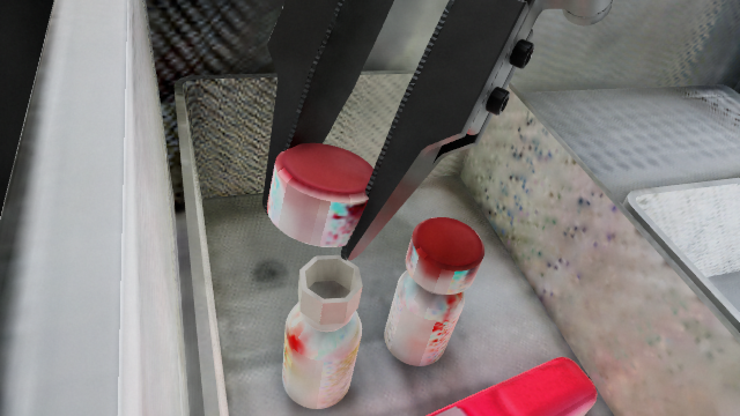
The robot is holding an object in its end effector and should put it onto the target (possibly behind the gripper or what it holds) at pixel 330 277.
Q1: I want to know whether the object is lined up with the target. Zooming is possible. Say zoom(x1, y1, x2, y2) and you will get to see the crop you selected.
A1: zoom(190, 140, 450, 400)
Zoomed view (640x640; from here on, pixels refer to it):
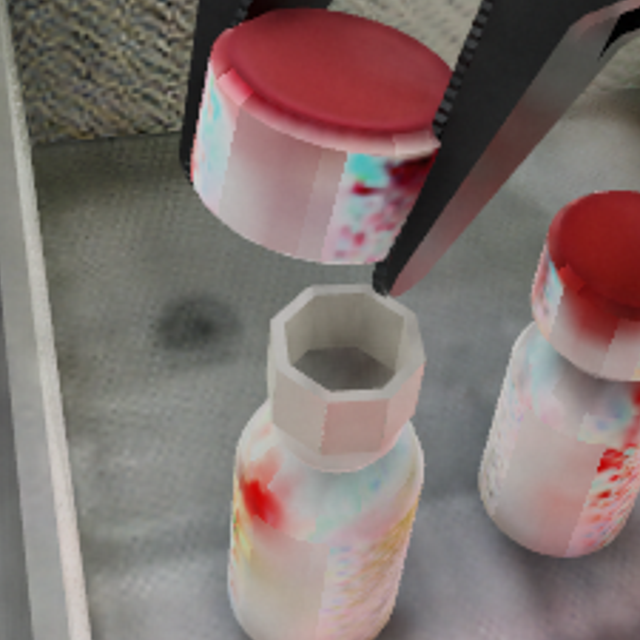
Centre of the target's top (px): (347, 339)
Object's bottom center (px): (315, 188)
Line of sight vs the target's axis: 40 degrees
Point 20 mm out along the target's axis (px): (366, 214)
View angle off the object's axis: 56 degrees
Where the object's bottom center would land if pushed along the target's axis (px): (292, 394)
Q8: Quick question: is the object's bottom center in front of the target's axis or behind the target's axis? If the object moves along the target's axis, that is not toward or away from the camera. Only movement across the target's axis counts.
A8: In front
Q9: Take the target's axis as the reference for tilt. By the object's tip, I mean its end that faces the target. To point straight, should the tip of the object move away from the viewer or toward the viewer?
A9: away
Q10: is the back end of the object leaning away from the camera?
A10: yes
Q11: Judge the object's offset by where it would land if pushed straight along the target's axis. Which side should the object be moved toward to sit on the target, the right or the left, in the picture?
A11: right
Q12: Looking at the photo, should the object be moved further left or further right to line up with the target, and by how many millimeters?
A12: Further right, 5 mm
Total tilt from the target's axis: 12 degrees
